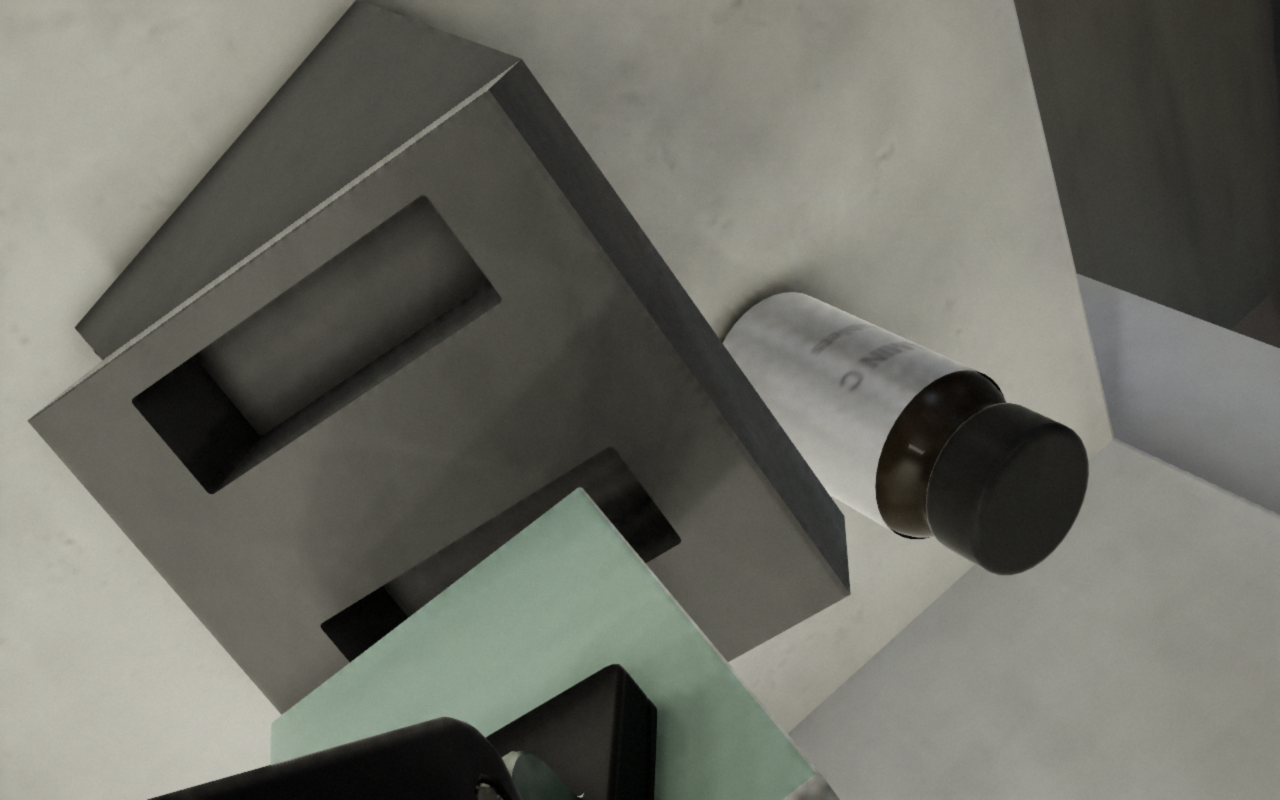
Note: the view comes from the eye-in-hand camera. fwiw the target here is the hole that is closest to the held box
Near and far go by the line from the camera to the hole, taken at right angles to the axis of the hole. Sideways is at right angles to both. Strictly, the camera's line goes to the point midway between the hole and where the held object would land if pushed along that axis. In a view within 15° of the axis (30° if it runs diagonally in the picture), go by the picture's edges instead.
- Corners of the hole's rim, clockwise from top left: (318, 625), (611, 444), (683, 541), (391, 712)
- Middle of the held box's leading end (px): (461, 646)
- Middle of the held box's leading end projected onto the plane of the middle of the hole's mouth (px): (483, 591)
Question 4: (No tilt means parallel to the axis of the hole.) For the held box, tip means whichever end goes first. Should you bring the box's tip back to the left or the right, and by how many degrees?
The right, 13°
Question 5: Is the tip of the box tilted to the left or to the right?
The tip is tilted to the left.
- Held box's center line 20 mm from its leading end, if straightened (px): (436, 712)
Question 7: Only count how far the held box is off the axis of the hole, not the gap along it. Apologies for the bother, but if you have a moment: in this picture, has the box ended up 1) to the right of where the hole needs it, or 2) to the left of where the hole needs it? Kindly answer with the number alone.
2
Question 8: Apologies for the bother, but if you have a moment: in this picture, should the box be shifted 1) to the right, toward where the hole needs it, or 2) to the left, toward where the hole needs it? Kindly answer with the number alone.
1
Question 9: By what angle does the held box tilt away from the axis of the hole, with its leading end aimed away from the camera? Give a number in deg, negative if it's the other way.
17
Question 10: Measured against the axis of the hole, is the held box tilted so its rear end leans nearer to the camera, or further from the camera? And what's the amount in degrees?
17 degrees nearer
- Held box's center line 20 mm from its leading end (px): (475, 688)
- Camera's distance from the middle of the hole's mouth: 27.5 cm
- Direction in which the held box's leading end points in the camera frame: [-0.22, -0.17, 0.96]
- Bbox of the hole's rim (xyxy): [318, 444, 683, 712]
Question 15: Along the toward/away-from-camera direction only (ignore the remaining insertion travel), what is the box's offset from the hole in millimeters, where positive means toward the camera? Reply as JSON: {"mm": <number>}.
{"mm": -2.3}
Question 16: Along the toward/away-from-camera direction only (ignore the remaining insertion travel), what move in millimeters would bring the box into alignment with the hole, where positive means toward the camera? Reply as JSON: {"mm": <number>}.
{"mm": 2.3}
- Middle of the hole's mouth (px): (496, 584)
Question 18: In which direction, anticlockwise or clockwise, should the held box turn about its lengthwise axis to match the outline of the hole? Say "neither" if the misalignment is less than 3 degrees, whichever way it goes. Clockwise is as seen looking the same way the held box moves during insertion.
neither
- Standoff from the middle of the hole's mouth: 1.94 cm
